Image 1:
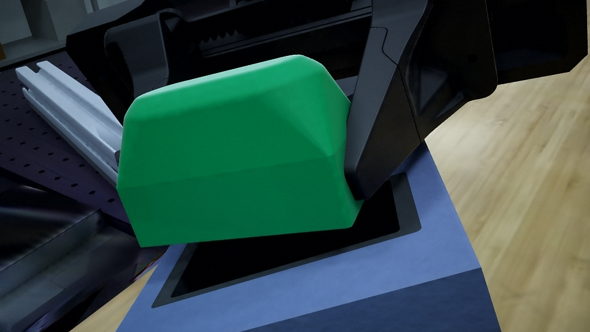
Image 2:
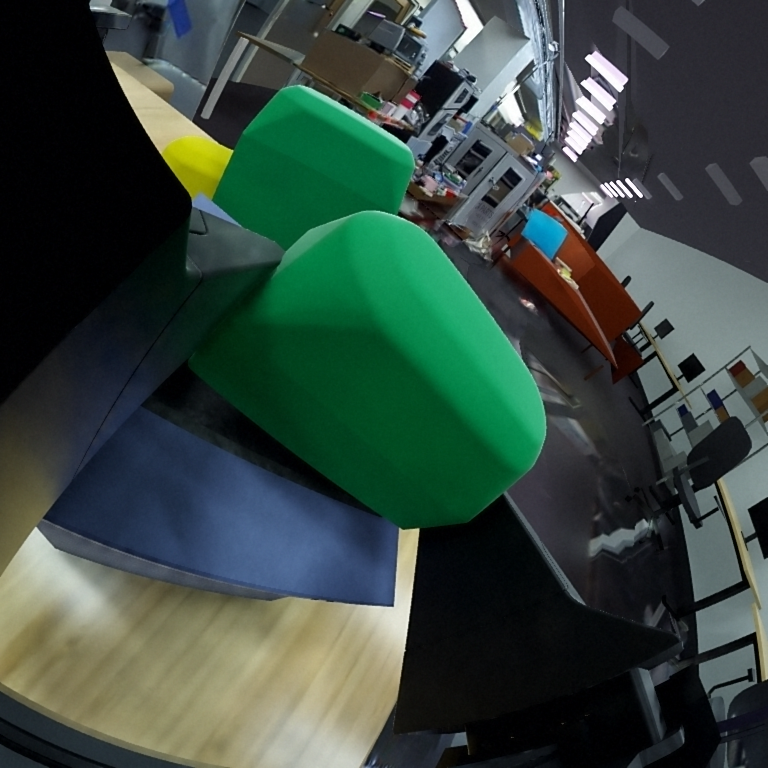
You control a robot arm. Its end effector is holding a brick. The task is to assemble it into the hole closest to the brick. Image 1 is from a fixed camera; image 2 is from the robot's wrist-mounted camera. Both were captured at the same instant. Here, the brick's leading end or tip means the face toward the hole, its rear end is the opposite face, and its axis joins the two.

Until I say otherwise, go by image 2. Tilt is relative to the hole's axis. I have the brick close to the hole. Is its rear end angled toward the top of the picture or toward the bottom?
Top

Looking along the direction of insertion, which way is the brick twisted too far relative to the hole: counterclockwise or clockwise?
clockwise

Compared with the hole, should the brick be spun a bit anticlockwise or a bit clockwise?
anticlockwise

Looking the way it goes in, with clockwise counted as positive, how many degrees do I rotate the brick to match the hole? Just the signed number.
-13

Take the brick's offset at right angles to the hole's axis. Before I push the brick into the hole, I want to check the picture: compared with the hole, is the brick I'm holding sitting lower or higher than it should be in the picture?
lower

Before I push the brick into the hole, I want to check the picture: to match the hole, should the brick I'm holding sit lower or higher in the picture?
higher

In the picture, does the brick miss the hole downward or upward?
It misses downward in the picture.

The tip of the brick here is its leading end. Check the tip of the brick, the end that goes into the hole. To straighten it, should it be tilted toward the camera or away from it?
Toward the camera

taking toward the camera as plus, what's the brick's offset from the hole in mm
-3 mm
